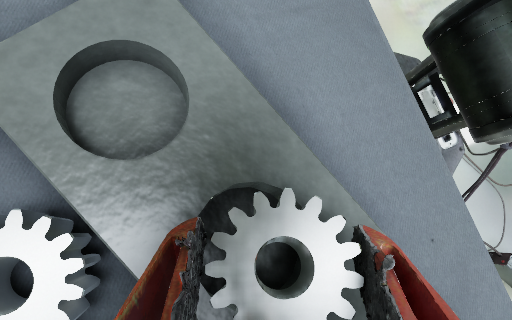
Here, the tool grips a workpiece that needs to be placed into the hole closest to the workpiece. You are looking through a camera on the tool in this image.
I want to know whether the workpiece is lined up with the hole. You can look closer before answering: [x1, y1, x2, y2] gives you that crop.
[130, 60, 390, 320]
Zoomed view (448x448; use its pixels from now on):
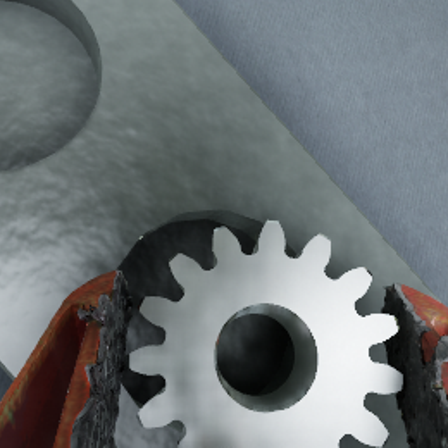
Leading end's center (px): [255, 353]
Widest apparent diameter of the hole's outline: 225 px
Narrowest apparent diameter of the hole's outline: 212 px
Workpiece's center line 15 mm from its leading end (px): [261, 355]
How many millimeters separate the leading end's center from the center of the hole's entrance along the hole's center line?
Unclear from nearly end-on: probably 2 to 15 mm. A side view would help.
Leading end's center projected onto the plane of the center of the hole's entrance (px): [244, 350]
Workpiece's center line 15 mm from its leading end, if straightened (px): [282, 361]
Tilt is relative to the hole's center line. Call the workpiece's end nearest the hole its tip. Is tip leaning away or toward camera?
away
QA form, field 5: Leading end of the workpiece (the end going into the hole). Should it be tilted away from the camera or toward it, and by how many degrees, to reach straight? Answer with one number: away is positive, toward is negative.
-15°
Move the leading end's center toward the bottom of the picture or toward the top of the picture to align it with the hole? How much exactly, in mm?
5 mm up
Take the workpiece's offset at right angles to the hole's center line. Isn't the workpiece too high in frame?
No
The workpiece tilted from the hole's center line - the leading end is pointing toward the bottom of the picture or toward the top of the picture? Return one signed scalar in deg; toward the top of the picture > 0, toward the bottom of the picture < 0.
-1
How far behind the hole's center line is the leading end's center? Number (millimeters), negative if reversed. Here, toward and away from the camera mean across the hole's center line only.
7
